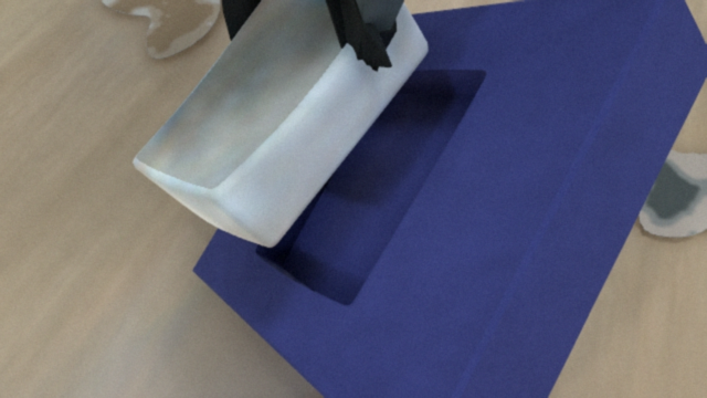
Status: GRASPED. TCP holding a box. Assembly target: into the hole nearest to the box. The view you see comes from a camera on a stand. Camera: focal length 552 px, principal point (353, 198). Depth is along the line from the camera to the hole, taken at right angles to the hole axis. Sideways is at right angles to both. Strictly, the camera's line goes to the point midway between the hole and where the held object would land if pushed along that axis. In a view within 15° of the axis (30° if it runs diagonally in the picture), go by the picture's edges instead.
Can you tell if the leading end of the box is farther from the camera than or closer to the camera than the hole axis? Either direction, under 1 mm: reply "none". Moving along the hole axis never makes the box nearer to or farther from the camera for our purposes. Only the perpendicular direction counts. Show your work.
Leading end at (301, 137), hole at (356, 172)
Gap along the axis ≈ 15.1 mm
Pushed straight in, it lands at (341, 167)
Its miss has a component of 14.6 px farther from the camera
Scale that way ≈ 1.98 px/mm
Offset = 14.6 / 1.98 = 7.4 mm
Answer: farther

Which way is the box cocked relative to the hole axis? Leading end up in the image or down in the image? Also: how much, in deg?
9° down
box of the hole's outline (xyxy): [251, 69, 489, 319]
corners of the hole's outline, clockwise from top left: (360, 69), (489, 69), (350, 319), (251, 252)
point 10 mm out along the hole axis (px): (329, 152)
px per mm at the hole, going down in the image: 3.8
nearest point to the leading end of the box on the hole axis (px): (315, 141)
